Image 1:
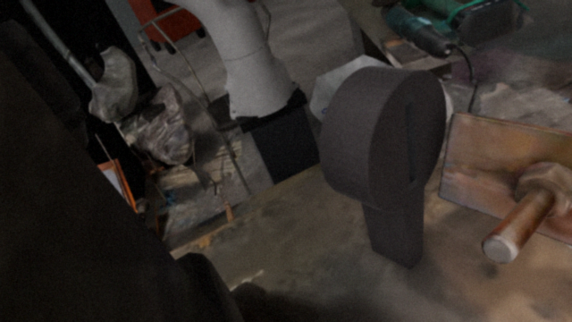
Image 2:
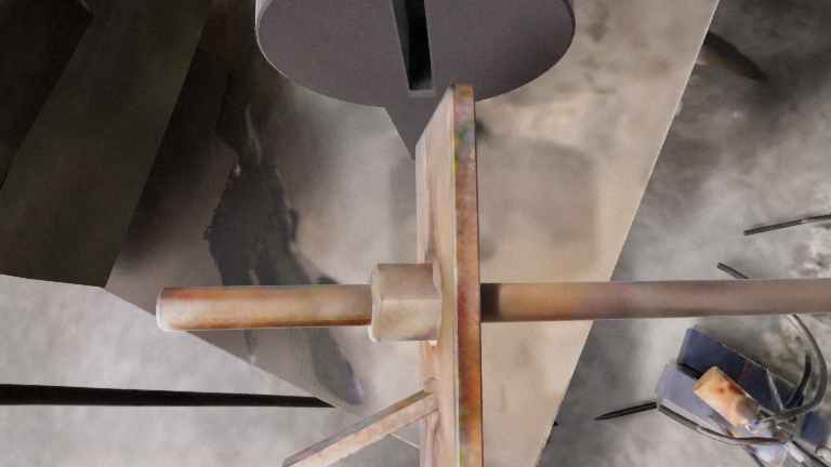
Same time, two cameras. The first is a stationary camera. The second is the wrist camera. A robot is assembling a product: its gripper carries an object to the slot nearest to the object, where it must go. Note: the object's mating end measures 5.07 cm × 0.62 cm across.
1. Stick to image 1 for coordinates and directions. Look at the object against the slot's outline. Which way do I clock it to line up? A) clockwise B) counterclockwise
B
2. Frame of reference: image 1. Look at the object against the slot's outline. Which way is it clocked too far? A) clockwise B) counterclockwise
A
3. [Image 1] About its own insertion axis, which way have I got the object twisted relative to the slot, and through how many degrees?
Clockwise, through 13.4 degrees.
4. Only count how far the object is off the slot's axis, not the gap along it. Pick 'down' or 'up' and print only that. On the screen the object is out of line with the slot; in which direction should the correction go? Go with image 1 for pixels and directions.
up
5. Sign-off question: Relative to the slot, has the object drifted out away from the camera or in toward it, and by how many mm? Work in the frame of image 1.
Out away from the camera, 9 mm
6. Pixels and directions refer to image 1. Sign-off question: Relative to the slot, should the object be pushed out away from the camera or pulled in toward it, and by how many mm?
In toward the camera, 9 mm
